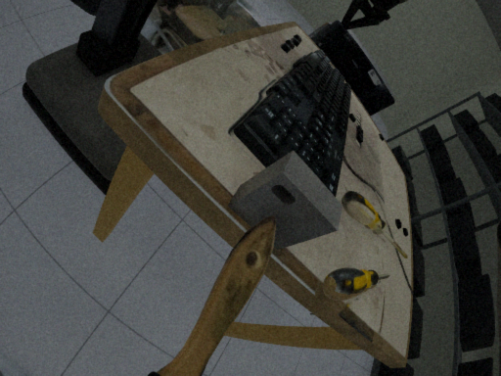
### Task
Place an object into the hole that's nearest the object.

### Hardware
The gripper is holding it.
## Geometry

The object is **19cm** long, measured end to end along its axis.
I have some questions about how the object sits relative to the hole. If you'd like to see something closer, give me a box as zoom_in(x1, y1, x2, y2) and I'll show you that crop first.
zoom_in(200, 140, 350, 290)
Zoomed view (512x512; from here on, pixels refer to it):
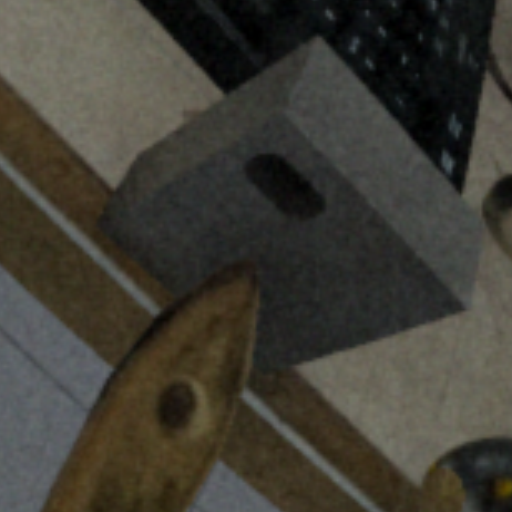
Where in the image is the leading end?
(246, 263)
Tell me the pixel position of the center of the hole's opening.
(284, 187)
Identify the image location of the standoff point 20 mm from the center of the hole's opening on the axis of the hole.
(251, 266)
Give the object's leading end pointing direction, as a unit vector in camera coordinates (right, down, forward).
[0.42, -0.66, 0.62]
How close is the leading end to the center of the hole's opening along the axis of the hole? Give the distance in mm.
11.7 mm
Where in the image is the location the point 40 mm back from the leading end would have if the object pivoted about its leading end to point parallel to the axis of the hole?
(165, 447)
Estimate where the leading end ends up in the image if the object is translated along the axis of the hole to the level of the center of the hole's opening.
(265, 219)
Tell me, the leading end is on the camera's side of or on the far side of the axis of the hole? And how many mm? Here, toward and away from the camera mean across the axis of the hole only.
far side, 10.2 mm
